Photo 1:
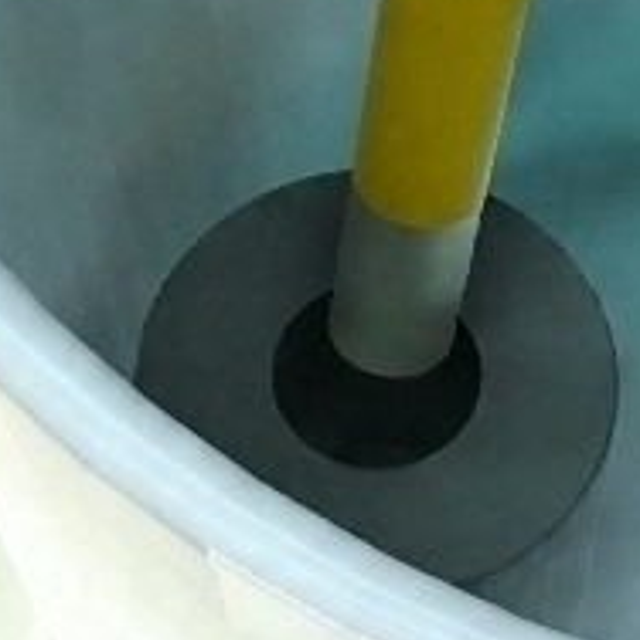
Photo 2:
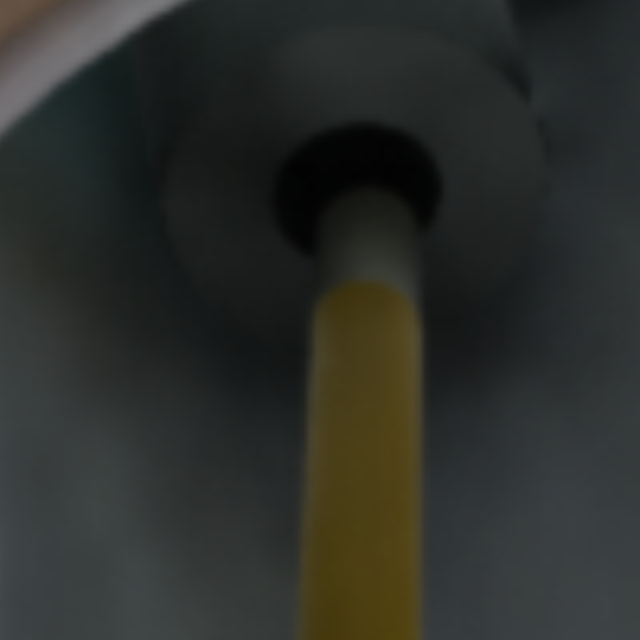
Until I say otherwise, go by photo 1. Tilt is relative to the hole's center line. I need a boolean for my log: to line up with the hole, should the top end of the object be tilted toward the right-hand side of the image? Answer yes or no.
no

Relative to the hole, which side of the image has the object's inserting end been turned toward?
Left

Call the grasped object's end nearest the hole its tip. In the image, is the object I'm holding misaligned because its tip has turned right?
No

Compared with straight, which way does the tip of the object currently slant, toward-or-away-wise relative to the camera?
Toward the camera

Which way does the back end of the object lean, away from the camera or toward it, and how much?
Away from the camera, 11.0 degrees.

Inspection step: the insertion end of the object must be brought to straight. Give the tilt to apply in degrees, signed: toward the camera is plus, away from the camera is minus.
-11.0°
